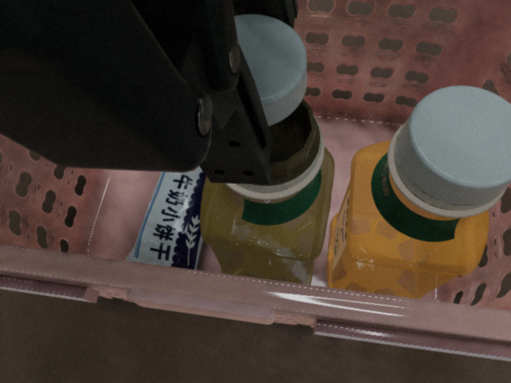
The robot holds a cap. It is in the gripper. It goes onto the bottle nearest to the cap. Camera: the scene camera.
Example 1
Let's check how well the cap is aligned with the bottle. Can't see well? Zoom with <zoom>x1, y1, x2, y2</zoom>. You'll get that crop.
<zoom>100, 0, 330, 230</zoom>
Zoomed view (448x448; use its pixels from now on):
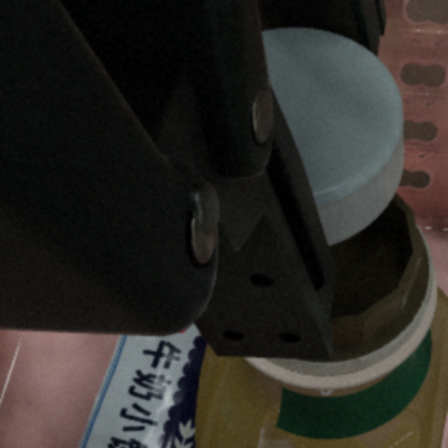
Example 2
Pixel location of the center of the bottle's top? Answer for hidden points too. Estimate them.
(324, 241)
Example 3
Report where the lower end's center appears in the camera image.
(292, 159)
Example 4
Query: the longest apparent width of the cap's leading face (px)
220
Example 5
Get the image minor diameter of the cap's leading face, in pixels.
176
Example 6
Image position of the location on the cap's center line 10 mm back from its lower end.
(288, 121)
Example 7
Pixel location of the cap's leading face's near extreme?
(298, 253)
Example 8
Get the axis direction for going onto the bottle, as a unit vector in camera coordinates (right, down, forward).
[0.04, 0.40, 0.92]
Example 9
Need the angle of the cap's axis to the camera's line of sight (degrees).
39
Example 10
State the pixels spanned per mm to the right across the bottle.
5.8
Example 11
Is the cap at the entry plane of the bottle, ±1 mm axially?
no
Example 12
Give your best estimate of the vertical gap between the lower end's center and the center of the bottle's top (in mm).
3
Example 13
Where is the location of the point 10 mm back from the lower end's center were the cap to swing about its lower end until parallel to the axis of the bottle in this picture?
(289, 122)
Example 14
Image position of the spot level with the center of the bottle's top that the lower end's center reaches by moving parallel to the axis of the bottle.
(293, 170)
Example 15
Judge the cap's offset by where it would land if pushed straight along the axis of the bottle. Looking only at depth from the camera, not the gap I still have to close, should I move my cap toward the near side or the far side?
Toward the near side.
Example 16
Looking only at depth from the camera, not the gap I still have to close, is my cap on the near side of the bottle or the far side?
It's on the far side.
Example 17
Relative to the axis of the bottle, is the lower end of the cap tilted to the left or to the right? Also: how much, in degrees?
1° right
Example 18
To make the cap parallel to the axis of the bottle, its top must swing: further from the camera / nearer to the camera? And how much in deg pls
1° nearer
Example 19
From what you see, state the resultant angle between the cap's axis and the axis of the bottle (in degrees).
1
